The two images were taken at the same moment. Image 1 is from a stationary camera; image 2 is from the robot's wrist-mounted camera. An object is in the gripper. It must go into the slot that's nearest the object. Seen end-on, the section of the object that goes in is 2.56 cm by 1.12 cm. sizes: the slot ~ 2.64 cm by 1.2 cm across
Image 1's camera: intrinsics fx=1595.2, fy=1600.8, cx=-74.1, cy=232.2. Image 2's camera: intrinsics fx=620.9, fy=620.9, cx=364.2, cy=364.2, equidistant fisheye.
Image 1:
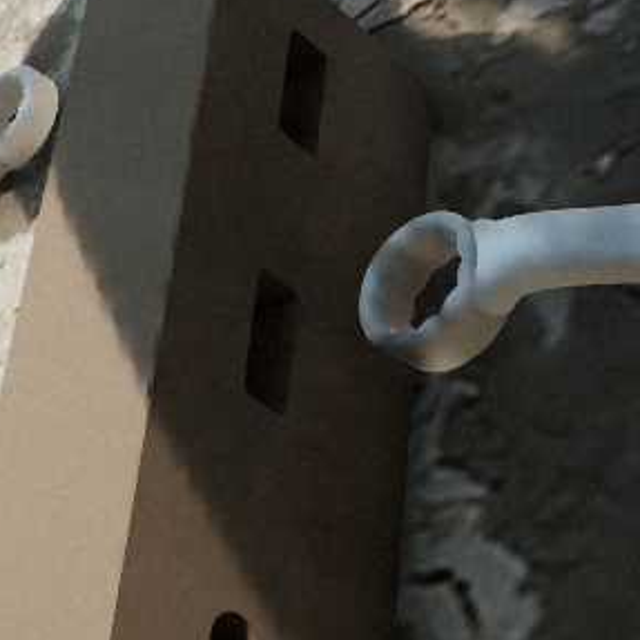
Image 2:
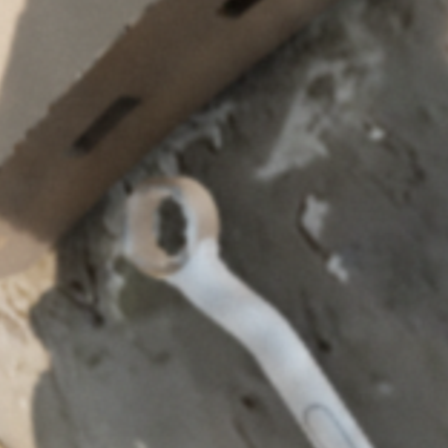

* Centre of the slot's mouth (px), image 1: (272, 341)
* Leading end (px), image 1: (377, 317)
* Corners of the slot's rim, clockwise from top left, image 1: (259, 264), (300, 295), (285, 420), (242, 390)
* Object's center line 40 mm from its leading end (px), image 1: (575, 229)
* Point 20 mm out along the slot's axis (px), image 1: (363, 314)
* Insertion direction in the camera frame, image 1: [-0.64, 0.28, 0.72]
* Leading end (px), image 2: (145, 187)
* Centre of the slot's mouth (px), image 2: (101, 128)
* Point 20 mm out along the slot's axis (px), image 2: (137, 187)
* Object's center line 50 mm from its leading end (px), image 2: (245, 345)
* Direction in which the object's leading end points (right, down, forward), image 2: [-0.55, -0.83, -0.04]
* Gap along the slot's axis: 20.9 mm
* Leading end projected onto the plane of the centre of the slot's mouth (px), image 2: (107, 126)
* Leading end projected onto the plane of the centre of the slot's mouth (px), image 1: (281, 345)
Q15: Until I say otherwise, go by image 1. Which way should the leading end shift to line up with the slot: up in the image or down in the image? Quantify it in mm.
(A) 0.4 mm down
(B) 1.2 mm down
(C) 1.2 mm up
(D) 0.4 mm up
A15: C
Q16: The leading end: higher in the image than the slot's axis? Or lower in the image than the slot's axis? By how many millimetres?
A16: Lower, 1.2 mm
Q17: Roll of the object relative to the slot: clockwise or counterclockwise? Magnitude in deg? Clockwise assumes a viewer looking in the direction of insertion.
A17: Counterclockwise, 2 deg
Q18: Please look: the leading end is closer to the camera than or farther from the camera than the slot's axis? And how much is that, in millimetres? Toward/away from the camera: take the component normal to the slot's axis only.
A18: Farther, 2.3 mm
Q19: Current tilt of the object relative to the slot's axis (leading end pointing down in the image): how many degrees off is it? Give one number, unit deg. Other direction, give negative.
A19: 7
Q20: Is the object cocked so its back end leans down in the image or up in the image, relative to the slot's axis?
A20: Up
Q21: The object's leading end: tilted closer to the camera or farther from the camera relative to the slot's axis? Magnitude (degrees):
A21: Farther, 3 deg
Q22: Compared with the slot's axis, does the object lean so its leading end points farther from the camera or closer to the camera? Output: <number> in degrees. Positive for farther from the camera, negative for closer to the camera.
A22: 3
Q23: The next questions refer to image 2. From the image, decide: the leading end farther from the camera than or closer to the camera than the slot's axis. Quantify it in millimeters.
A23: Farther, 1.9 mm
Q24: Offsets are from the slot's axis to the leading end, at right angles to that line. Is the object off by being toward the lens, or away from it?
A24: Away from the lens, 1.9 mm.
